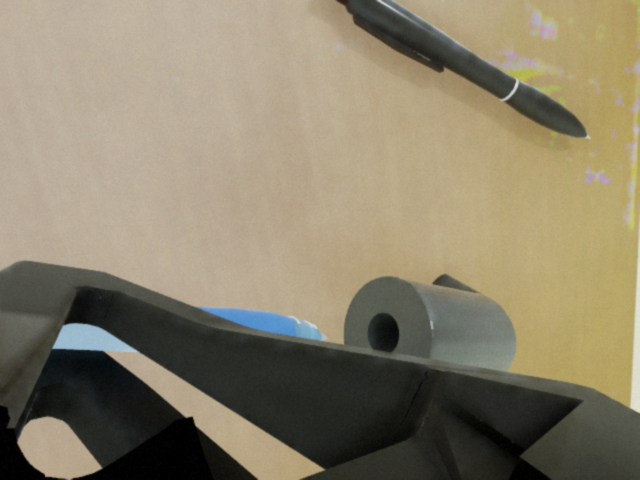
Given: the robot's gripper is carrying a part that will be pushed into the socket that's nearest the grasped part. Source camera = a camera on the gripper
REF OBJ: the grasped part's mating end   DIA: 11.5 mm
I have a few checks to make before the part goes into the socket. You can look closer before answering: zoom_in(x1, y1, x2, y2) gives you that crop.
zoom_in(260, 240, 450, 430)
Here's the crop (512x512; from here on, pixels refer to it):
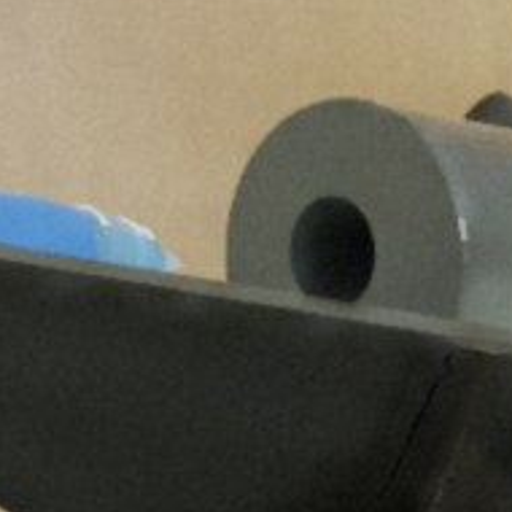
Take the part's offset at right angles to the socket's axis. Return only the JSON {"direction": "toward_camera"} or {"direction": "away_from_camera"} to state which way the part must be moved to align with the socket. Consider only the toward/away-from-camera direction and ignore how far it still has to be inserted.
{"direction": "toward_camera"}
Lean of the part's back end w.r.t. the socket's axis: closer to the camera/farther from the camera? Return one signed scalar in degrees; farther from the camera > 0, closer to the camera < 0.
-10
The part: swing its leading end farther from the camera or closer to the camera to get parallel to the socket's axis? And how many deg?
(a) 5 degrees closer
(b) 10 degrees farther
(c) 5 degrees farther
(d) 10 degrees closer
d
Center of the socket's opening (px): [330, 252]
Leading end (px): [178, 263]
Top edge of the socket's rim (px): [331, 195]
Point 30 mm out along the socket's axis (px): [134, 241]
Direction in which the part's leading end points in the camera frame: [0.63, 0.22, 0.74]
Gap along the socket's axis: 1.9 cm
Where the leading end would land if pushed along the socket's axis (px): [292, 267]
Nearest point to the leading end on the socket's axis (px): [216, 245]
